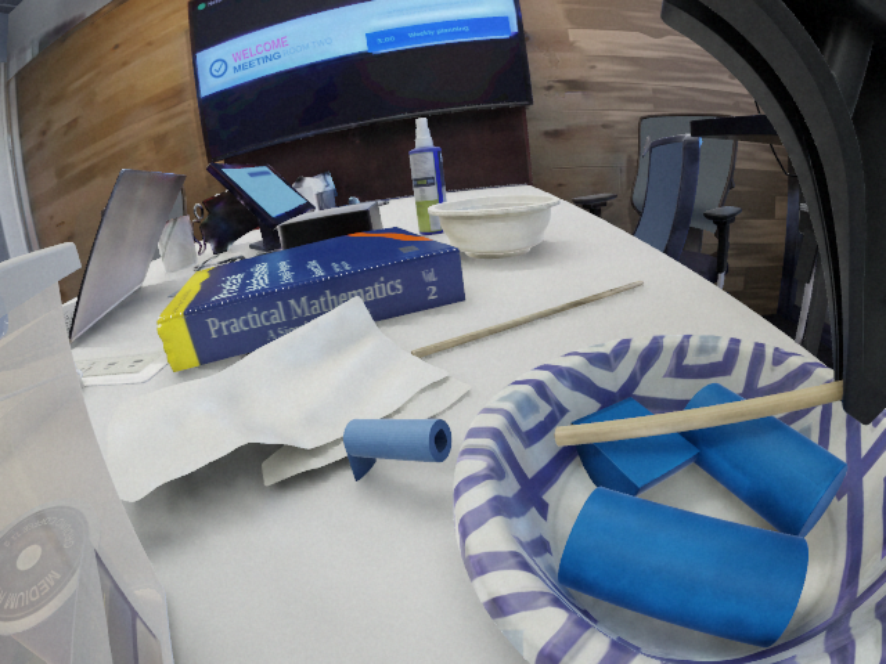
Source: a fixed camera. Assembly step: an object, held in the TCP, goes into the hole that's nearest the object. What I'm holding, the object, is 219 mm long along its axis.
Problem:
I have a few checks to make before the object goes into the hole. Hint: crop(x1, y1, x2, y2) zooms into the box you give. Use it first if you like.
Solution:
crop(370, 230, 670, 530)
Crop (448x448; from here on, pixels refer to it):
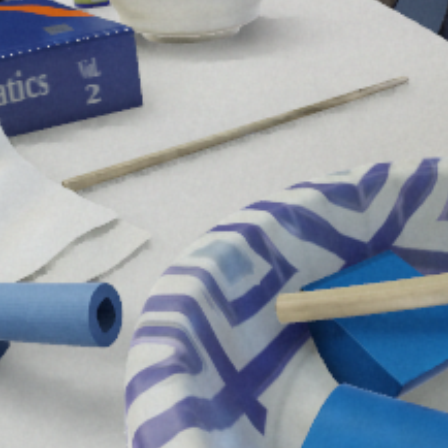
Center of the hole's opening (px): [106, 315]
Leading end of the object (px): [279, 309]
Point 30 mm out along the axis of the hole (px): [231, 315]
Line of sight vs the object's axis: 72°
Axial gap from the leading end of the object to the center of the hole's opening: 39.6 mm
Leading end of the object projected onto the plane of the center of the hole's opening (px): [111, 310]
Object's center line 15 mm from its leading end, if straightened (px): [352, 306]
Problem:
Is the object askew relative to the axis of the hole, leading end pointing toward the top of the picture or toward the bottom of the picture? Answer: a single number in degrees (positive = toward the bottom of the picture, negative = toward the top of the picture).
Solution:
4
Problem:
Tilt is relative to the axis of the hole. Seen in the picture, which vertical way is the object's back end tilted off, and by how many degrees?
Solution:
Up, 4°
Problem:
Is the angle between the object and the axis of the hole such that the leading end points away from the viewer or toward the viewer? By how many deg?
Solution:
Away, 2°
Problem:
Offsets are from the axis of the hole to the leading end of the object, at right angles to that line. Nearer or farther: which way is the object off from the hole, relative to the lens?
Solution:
Farther
